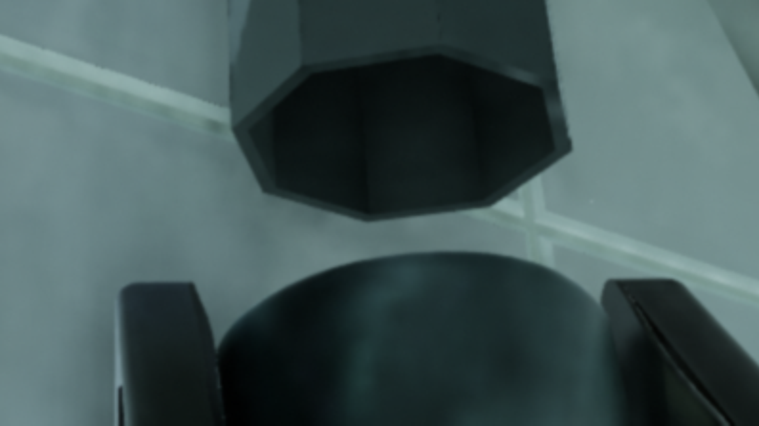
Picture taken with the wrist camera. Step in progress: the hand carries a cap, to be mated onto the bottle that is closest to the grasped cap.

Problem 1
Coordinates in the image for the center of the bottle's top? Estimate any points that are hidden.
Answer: [403, 140]
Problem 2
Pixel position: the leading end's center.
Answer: [405, 336]
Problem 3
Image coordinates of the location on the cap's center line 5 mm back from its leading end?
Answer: [413, 387]
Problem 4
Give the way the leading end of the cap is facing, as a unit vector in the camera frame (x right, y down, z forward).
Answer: [-0.01, -0.81, 0.59]
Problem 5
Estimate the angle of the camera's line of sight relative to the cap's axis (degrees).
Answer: 65
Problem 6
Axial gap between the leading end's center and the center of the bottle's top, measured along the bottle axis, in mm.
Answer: 14.8 mm
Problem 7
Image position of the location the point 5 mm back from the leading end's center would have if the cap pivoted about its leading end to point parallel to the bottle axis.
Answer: [410, 387]
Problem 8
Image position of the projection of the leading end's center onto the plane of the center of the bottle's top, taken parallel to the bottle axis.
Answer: [393, 195]
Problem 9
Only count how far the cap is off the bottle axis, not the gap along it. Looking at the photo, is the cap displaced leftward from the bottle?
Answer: Yes
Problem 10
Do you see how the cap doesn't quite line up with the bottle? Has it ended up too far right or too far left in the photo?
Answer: It's ended up too far left.
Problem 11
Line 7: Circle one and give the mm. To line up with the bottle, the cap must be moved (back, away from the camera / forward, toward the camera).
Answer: Forward, toward the camera, 10.2 mm
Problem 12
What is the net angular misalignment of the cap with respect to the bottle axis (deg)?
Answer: 3
